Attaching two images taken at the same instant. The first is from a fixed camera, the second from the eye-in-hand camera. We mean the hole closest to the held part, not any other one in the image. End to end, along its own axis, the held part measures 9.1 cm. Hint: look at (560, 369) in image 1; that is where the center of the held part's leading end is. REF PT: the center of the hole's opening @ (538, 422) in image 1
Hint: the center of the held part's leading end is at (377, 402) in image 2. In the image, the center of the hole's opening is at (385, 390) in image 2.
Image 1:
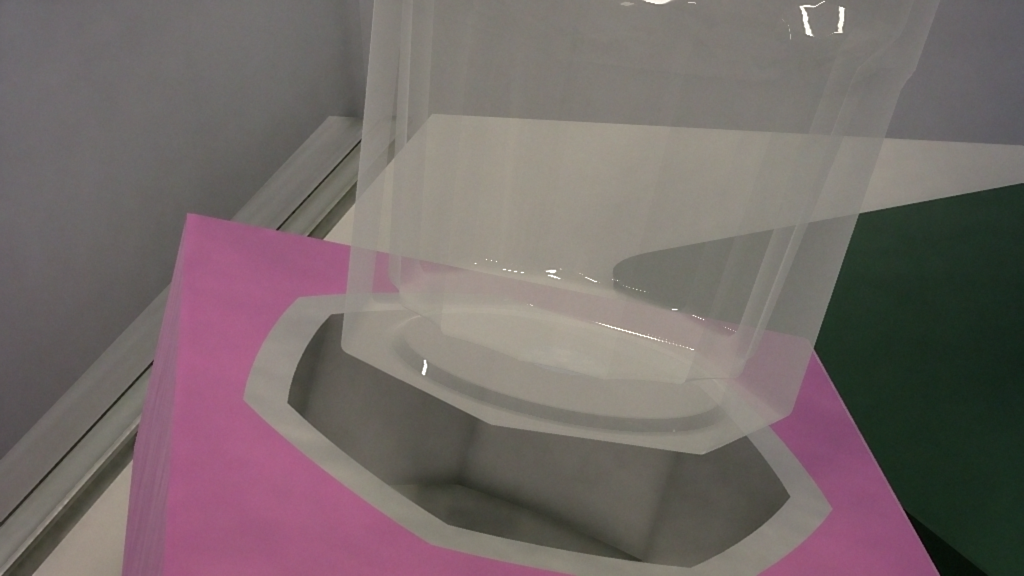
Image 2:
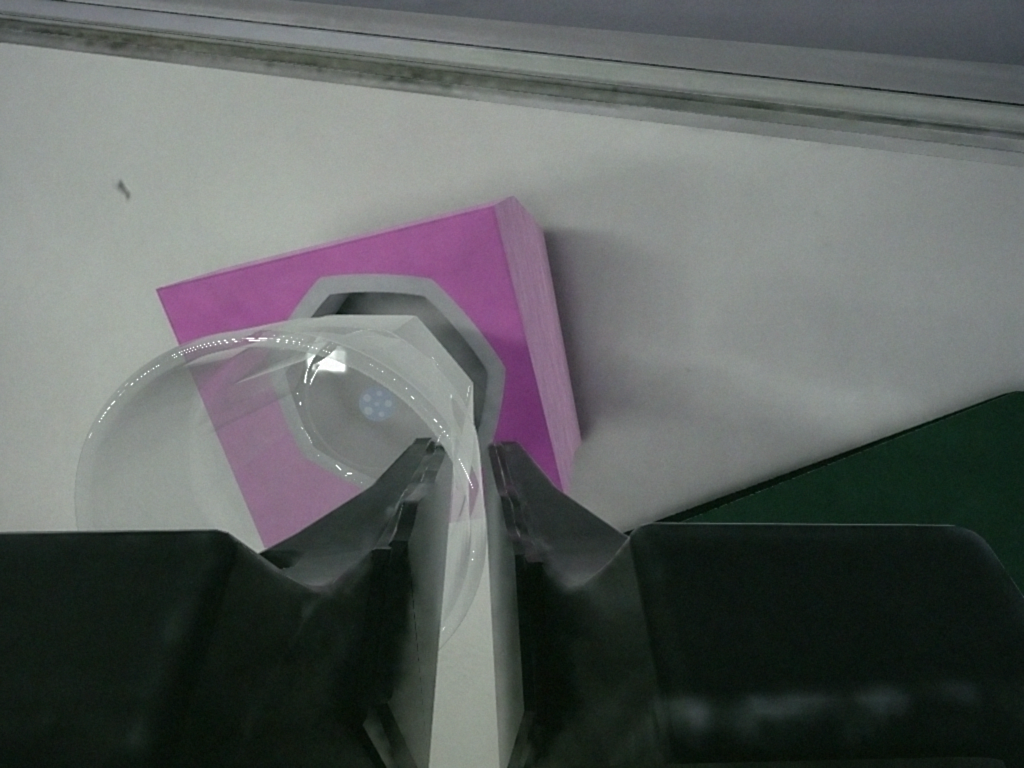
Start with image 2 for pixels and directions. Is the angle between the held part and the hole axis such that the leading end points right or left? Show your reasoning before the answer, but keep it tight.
Leading end at (377, 402)
50 mm back along its center line: (336, 458)
If it were straight, that would be at (314, 471)
The difference has a component of 22.8 px right
At about 3.56 px/mm, that's 22.8 / 3.56 = 6.4 mm
Its rear end leans asin(6.4 / 50) = 7° that way, so its leading end points left
Answer: left
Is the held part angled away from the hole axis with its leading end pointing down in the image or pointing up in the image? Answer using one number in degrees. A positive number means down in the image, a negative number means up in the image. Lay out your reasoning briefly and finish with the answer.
Leading end at (377, 402)
50 mm back along its center line: (336, 458)
If it were straight, that would be at (314, 471)
The difference has a component of 13.7 px up in the image
At about 3.37 px/mm, that's 13.7 / 3.37 = 4.1 mm
Its rear end leans asin(4.1 / 50) = 5° that way, so its leading end points down in the image
Answer: 5
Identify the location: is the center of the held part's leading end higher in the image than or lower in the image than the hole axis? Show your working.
Leading end at (377, 402), hole at (385, 390)
Gap along the axis ≈ 8.9 mm
Pushed straight in, it lands at (386, 393)
Its miss has a component of 2.4 px down in the image
Scale that way ≈ 2.64 px/mm
Offset = 2.4 / 2.64 = 0.9 mm
Answer: lower
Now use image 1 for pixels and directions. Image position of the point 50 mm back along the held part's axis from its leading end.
(633, 28)
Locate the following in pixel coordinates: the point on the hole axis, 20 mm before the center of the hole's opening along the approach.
(575, 300)
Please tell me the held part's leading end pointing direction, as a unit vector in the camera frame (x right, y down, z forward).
[-0.19, 0.95, 0.25]
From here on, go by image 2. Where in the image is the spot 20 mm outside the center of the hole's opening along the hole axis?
(364, 412)
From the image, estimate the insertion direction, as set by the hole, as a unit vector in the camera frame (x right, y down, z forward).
[0.15, -0.34, 0.93]
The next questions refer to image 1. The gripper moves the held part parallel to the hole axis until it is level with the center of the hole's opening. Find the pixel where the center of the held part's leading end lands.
(544, 423)
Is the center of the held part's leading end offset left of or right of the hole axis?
right
